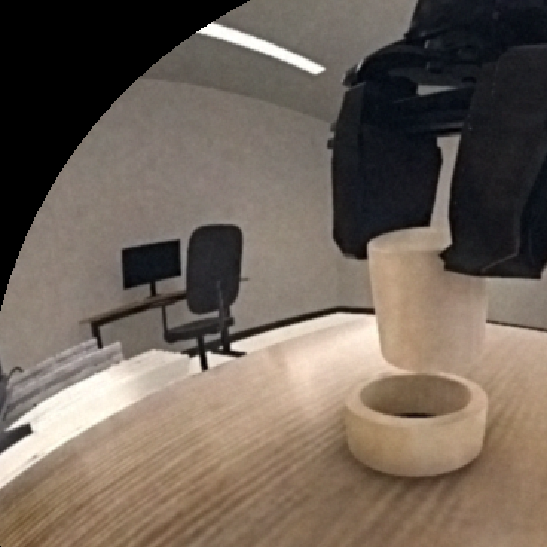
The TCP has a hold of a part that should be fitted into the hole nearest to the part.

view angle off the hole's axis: 67.9°
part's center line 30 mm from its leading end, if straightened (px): (438, 235)
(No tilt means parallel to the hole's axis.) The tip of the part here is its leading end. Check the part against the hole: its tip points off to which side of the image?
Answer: Right
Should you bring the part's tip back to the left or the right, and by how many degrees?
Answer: The left, 5.1°
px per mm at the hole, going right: 3.5
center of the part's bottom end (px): (432, 343)
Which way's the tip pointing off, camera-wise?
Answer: Away from the camera.
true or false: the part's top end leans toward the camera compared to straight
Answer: true
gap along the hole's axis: 13 mm
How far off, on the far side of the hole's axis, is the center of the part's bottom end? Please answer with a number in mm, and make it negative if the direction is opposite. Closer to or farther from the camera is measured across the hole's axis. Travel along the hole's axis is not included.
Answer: 3
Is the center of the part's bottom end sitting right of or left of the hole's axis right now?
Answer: right
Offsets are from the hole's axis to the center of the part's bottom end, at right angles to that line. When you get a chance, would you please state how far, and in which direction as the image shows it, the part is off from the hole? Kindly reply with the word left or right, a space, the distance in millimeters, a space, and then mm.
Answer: right 4 mm
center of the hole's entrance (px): (415, 391)
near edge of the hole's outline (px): (413, 416)
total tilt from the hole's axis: 17.4°
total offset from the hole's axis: 5 mm
